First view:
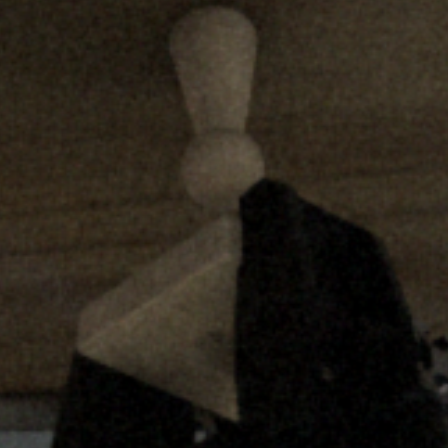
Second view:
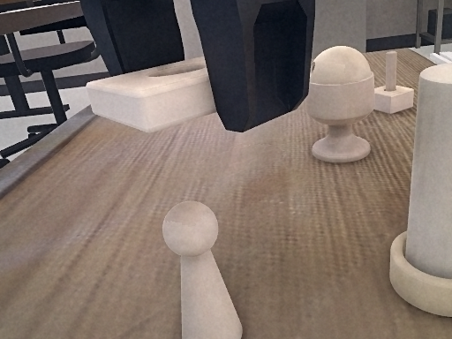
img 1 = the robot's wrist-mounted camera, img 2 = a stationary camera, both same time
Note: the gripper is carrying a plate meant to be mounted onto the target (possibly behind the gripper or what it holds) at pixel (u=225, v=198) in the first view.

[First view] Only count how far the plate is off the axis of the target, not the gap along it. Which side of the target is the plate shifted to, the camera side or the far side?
The camera side, 7 mm.
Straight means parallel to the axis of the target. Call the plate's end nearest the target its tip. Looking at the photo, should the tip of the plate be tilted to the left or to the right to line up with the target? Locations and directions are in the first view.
To the left.
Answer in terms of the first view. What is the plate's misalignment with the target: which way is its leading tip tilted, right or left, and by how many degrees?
Right, 3 degrees
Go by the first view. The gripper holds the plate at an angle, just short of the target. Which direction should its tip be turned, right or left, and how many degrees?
Left, 3 degrees
